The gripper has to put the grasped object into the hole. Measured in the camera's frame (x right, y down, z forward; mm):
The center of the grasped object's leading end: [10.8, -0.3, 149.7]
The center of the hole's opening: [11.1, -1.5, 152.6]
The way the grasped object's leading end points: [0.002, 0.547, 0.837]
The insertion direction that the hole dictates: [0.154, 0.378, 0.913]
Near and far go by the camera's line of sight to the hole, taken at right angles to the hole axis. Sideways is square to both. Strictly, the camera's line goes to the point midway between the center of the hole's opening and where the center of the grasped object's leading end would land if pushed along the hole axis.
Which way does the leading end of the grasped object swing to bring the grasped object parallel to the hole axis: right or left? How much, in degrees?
right, 10 deg

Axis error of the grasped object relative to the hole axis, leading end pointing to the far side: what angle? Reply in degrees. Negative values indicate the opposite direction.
-9

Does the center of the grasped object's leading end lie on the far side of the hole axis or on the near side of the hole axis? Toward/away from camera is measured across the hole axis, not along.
near side
